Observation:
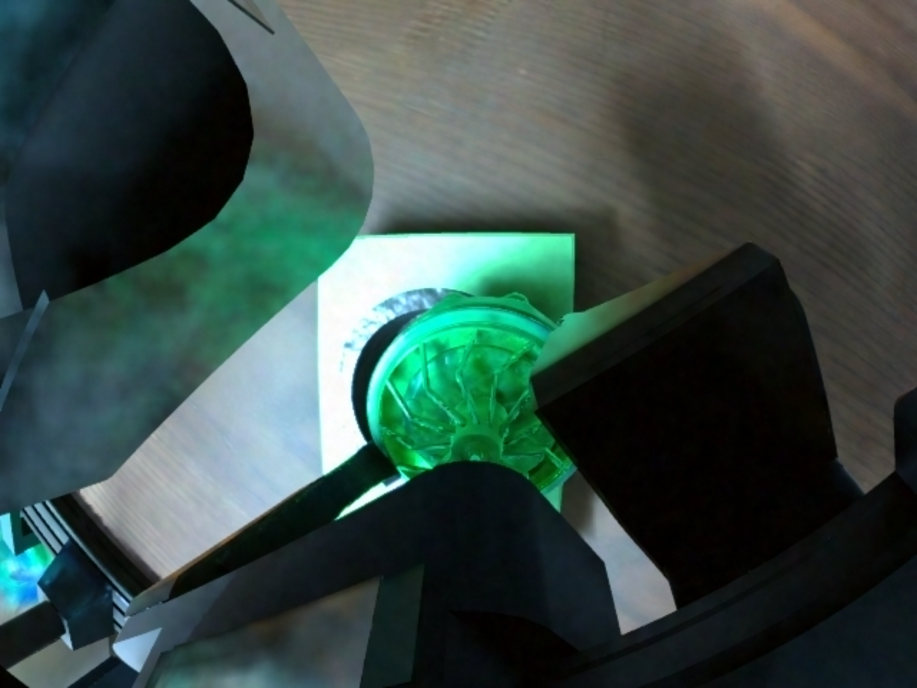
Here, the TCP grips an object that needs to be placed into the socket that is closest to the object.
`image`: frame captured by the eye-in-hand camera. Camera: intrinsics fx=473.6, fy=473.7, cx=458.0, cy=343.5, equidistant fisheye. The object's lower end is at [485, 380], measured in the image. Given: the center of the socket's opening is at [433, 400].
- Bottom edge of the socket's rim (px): [434, 485]
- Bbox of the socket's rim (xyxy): [351, 308, 525, 485]
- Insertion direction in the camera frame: [0.24, -0.10, 0.97]
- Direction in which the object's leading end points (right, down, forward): [0.11, -0.35, 0.93]
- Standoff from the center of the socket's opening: 7.3 mm
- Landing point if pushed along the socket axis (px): [490, 375]

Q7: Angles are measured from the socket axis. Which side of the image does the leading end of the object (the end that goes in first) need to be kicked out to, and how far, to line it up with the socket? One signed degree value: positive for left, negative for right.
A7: -7.2°

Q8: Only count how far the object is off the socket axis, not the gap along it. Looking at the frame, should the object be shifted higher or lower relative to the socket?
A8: Lower

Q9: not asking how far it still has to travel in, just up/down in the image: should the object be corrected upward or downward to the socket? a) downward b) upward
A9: a

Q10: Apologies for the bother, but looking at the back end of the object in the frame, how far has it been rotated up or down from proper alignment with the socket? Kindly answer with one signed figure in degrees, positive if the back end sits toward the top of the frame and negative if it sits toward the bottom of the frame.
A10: -14.7°

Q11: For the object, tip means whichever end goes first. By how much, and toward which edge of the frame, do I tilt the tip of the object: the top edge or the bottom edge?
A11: 14.7° toward the bottom edge
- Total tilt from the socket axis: 16.4°
